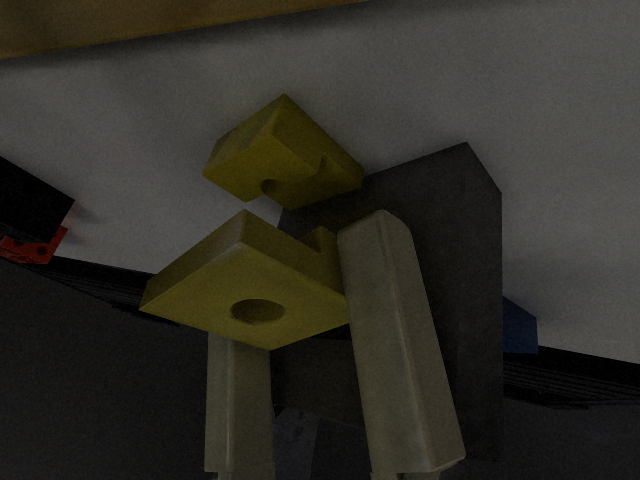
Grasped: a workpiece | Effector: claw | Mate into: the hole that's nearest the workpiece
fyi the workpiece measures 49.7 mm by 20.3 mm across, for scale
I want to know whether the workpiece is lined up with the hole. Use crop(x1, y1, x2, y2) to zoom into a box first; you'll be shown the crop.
crop(190, 90, 530, 430)
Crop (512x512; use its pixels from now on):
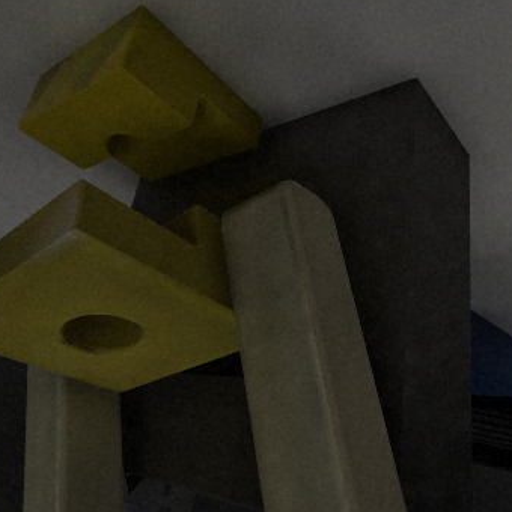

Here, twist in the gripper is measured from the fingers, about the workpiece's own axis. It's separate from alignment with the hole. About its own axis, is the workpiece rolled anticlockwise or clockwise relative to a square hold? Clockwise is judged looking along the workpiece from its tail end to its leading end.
Anticlockwise

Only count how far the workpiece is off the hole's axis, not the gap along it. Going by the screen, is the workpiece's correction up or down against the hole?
The correction is up on the screen.

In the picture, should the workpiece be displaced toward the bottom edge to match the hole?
No

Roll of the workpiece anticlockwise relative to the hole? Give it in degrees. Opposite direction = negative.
17

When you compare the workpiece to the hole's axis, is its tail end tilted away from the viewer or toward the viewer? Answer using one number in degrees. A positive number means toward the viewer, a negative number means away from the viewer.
0

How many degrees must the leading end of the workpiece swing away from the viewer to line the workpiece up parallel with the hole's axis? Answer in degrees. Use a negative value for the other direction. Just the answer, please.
0

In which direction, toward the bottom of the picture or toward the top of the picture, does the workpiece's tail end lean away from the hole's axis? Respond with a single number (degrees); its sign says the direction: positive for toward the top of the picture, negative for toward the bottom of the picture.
0

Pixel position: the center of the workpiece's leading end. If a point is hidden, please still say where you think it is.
(191, 327)

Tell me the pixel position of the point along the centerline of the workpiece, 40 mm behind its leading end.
(49, 262)

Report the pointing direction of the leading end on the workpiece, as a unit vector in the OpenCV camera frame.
[0.68, 0.43, 0.59]

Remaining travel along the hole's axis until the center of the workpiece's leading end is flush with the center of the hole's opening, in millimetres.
12.5 mm

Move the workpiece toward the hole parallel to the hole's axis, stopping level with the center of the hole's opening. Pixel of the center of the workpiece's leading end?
(224, 343)

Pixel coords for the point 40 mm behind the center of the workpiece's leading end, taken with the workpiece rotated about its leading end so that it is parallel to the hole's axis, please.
(51, 261)
